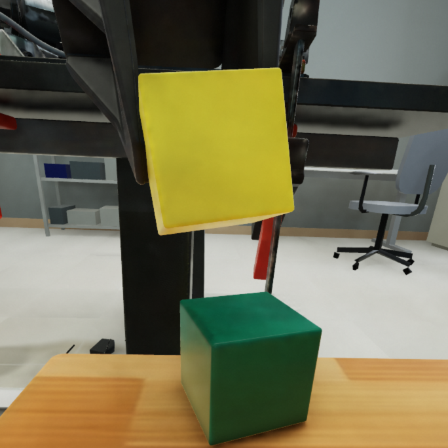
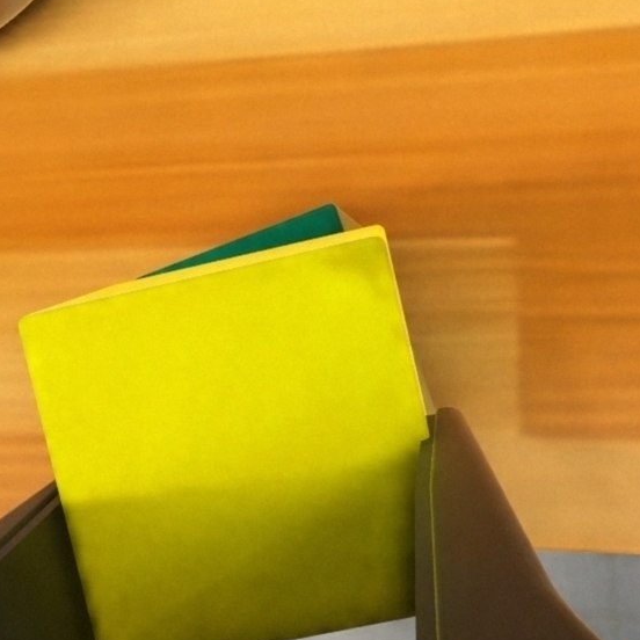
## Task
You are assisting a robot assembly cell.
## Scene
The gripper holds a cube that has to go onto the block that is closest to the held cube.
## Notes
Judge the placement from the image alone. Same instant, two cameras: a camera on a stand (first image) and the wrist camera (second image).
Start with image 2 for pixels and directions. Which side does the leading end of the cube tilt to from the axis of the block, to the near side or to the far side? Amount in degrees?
11° to the far side
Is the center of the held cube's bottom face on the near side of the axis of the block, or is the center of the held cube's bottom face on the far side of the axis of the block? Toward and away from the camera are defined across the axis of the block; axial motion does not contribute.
Near side
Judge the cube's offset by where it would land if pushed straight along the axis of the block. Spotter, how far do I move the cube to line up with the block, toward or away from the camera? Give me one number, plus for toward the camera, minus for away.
-8.6 mm
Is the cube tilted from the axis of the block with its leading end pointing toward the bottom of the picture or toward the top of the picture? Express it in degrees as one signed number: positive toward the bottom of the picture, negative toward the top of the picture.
-10
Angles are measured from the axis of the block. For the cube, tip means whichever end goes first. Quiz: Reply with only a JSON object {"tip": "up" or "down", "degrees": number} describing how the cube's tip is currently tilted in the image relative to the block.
{"tip": "up", "degrees": 10}
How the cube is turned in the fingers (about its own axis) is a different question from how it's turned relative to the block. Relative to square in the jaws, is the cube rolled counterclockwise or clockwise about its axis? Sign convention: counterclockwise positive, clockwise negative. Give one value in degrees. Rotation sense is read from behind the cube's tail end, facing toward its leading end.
1
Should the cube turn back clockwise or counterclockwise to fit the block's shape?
counterclockwise
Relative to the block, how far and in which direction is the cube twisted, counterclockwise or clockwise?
It's twisted 7° clockwise.
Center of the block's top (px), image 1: (245, 312)
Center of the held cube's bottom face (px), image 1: (218, 225)
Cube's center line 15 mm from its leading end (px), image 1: (209, 163)
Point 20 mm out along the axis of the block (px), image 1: (251, 237)
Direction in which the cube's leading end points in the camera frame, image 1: [0.14, 0.97, 0.20]
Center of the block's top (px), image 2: (262, 345)
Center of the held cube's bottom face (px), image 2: (276, 392)
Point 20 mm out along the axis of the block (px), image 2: (210, 337)
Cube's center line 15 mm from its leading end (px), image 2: (260, 424)
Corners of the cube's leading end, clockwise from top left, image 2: (109, 286), (383, 223), (446, 499), (173, 555)
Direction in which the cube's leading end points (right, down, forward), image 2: [0.08, -0.06, 0.99]
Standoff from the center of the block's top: 21.7 mm
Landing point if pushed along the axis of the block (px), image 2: (324, 392)
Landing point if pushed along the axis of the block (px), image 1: (215, 303)
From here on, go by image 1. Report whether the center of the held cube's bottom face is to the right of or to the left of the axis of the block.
Left
